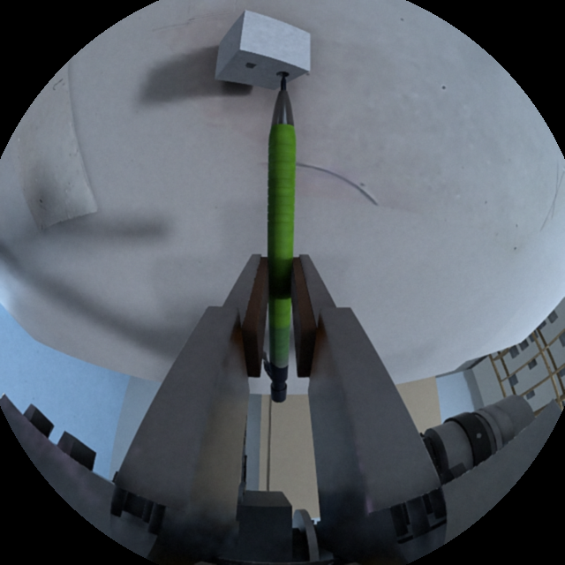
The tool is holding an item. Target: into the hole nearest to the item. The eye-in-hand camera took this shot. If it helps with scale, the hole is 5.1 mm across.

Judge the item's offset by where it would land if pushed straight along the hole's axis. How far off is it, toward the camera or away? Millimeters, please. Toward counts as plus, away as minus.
+4.0 mm
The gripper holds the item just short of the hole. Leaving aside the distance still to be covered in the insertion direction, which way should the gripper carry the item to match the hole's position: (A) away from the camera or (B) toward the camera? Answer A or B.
A
